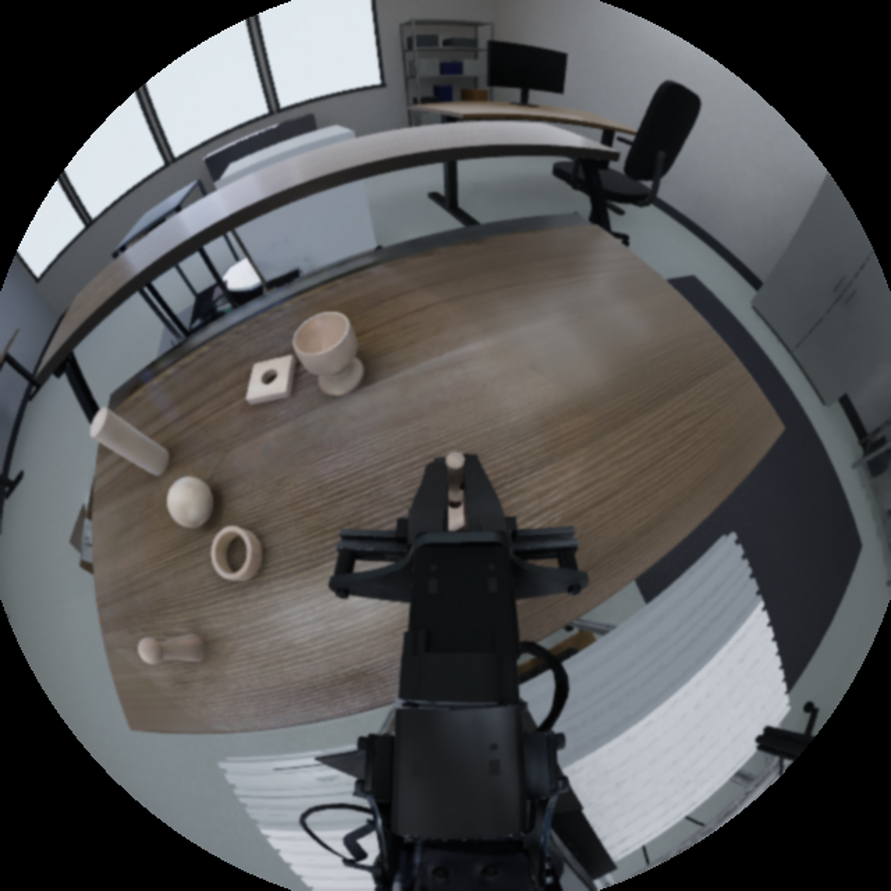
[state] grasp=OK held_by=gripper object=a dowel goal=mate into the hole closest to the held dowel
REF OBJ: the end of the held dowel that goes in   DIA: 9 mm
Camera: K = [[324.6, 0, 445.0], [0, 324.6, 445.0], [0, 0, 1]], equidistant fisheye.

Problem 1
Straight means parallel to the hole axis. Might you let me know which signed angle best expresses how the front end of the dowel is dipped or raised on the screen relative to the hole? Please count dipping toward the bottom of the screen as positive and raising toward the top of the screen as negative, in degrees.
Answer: +3°

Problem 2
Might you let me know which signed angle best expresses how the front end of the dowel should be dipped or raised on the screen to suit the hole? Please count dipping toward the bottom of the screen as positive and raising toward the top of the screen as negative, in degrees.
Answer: -3°
